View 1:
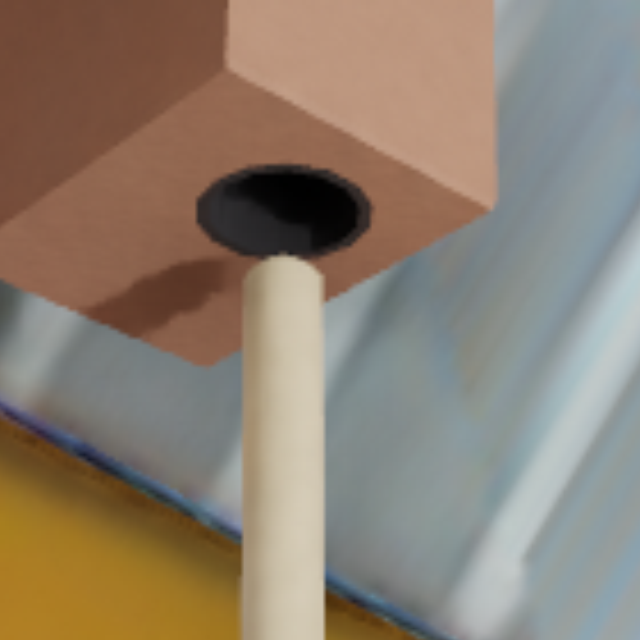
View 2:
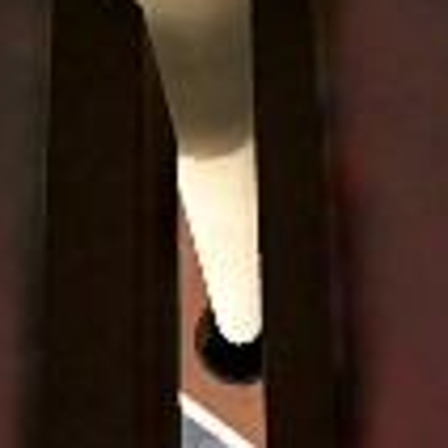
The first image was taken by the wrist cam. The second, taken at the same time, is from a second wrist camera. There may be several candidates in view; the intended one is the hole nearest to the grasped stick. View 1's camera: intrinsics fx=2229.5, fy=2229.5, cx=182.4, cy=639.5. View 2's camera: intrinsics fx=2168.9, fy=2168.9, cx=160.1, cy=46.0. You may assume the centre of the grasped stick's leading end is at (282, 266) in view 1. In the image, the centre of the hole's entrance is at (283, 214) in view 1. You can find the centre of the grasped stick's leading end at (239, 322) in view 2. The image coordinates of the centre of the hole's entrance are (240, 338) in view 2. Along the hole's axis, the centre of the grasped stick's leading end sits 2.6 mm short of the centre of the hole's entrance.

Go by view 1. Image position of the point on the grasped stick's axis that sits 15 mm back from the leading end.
(282, 497)
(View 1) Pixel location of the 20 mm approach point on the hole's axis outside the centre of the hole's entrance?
(273, 526)
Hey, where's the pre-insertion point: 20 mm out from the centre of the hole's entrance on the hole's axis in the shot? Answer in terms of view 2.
(243, 323)
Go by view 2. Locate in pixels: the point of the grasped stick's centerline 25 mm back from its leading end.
(237, 303)
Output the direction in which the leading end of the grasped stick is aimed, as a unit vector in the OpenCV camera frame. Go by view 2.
[0.05, 0.20, 0.98]
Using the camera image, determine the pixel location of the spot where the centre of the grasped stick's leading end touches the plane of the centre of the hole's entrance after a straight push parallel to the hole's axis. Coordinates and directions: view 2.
(239, 324)
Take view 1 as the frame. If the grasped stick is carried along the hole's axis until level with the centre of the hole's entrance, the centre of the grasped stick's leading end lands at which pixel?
(284, 228)
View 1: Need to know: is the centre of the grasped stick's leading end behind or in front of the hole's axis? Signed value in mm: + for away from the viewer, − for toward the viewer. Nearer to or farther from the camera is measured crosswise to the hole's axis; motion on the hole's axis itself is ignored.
1.6
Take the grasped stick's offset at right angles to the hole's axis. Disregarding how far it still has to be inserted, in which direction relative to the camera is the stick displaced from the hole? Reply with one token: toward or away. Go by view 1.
away
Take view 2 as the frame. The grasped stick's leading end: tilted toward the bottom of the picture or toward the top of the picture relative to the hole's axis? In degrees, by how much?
1° up
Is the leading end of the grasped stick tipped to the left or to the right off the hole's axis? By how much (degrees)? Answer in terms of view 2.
1° right
